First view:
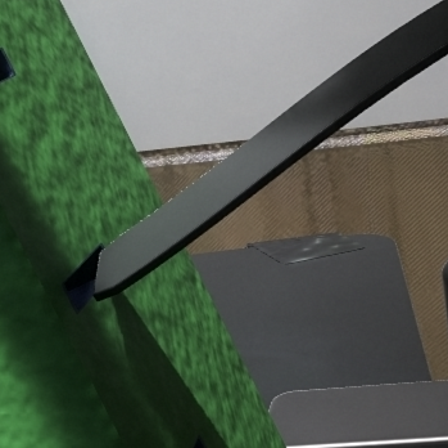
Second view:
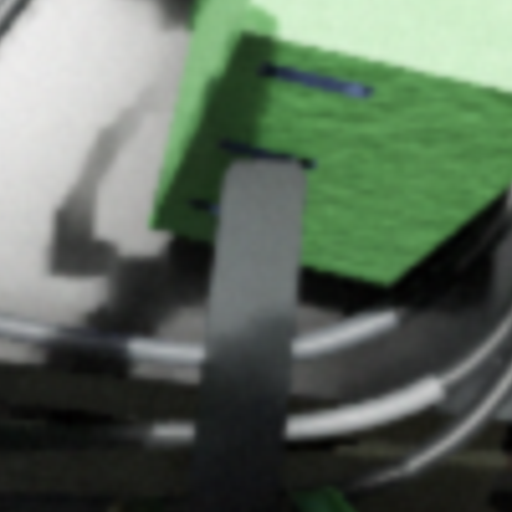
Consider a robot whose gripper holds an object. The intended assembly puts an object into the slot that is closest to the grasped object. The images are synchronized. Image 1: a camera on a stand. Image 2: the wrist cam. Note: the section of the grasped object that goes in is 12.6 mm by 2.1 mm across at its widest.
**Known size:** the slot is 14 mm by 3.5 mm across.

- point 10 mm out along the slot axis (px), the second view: (254, 214)
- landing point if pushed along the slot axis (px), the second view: (267, 156)
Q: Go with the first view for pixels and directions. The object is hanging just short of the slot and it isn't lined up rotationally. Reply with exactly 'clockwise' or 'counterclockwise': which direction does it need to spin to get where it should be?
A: clockwise
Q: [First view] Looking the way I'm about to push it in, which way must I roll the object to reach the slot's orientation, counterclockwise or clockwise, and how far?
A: Clockwise, 14°.
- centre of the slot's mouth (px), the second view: (267, 154)
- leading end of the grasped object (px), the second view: (266, 161)
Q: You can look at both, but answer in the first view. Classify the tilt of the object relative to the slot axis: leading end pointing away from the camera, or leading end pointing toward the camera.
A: toward
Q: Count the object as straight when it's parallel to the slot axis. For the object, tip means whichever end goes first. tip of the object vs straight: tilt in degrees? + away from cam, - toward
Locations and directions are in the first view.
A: -2°
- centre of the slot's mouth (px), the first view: (89, 276)
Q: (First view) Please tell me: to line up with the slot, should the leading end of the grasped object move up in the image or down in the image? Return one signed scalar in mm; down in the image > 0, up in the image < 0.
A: -0.4
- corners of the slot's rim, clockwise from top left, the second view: (225, 140), (314, 161), (308, 169), (220, 148)
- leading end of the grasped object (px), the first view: (98, 277)
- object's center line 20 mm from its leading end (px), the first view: (238, 182)
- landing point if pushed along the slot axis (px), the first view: (92, 279)
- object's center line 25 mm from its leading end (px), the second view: (252, 306)
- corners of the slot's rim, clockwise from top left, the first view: (100, 245), (113, 270), (78, 311), (63, 283)
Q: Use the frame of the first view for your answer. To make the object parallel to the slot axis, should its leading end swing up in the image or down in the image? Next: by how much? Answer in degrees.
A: 9° up
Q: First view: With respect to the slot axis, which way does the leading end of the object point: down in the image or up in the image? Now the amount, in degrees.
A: 9° down
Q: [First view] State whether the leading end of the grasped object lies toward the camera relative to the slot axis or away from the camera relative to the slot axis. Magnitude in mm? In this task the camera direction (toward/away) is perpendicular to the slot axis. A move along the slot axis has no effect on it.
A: 0.3 mm away
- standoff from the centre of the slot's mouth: 0.9 mm
